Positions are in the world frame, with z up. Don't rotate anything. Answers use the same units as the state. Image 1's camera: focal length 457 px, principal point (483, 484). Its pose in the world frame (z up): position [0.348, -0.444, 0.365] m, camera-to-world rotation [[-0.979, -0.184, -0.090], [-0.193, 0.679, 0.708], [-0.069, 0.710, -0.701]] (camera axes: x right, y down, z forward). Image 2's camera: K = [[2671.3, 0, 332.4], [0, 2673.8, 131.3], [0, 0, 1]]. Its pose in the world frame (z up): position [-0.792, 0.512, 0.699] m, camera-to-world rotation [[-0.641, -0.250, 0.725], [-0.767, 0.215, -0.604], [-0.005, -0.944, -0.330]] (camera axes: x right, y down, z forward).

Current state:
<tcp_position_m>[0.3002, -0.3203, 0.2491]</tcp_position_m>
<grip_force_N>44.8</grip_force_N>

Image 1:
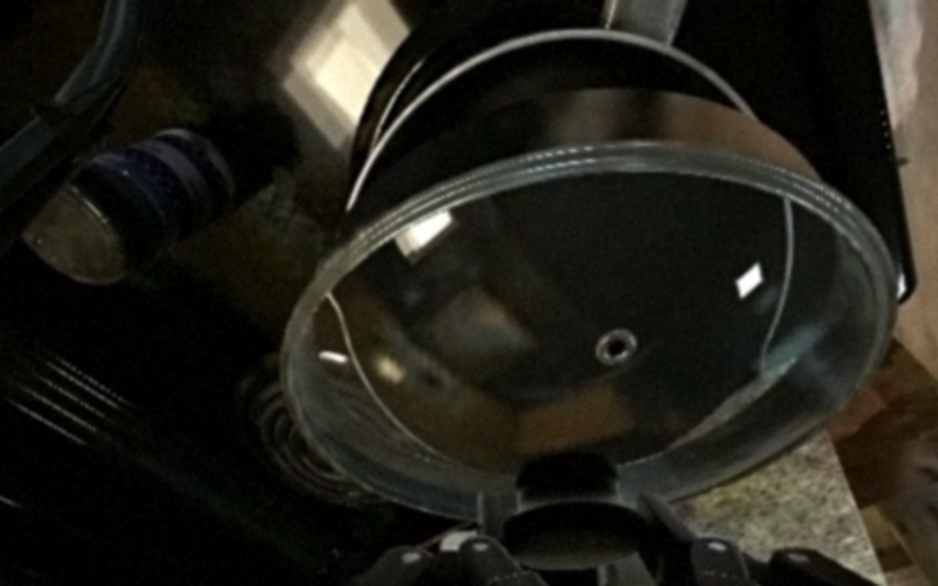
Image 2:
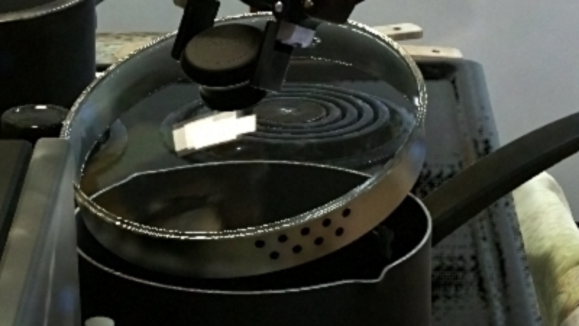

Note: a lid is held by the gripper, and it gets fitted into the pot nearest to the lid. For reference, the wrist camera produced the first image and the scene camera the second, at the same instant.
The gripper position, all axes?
[0.3002, -0.3203, 0.2491]
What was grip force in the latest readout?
44.8 N
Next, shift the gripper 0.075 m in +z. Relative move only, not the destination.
[0.0000, 0.0000, 0.0750]
